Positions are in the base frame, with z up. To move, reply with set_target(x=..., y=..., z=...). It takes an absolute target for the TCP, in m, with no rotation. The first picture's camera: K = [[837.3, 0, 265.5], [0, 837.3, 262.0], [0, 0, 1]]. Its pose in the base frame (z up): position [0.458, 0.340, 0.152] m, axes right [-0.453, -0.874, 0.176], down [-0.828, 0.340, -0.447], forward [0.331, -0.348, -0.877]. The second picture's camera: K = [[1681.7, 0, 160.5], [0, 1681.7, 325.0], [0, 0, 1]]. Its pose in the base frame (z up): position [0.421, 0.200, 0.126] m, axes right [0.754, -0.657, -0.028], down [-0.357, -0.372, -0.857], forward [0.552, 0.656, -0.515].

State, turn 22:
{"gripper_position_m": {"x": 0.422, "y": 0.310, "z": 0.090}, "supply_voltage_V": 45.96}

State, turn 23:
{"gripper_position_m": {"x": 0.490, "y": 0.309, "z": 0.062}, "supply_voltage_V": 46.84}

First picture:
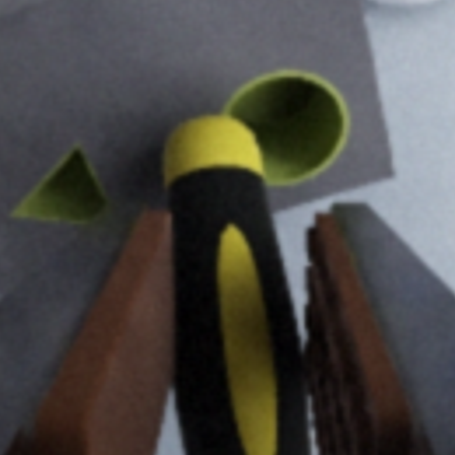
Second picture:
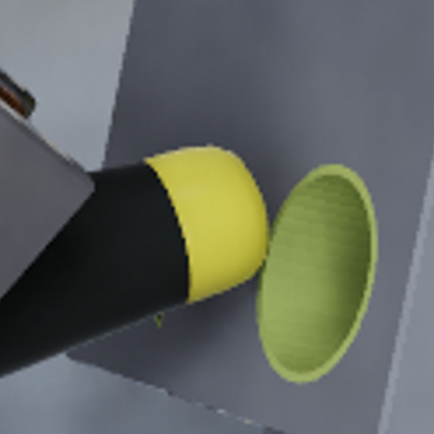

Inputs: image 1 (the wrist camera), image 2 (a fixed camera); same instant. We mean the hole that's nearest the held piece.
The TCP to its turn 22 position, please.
set_target(x=0.422, y=0.310, z=0.090)
